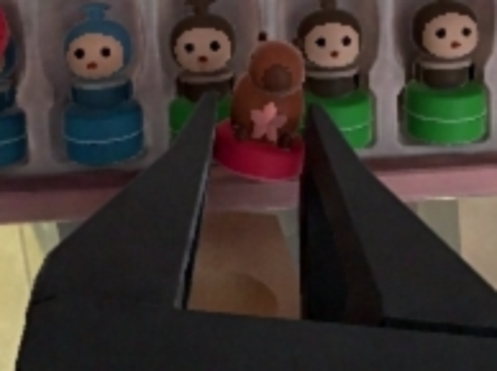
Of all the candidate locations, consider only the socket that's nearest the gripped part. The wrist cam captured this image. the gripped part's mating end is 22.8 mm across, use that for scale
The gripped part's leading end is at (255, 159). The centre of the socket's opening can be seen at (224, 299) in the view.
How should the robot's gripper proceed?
Tilt the gripped part's back end 4° to the left, pivoting on its leading end. Move the gripped part 3 mm to the left and 2 mm nearer to the camera. Then guide it straight in.
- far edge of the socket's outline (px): (228, 270)
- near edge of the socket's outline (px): (219, 332)
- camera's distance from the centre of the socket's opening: 19.6 cm
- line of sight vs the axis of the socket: 58°
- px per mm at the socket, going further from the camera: 2.4
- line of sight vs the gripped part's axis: 67°
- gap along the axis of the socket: 36 mm
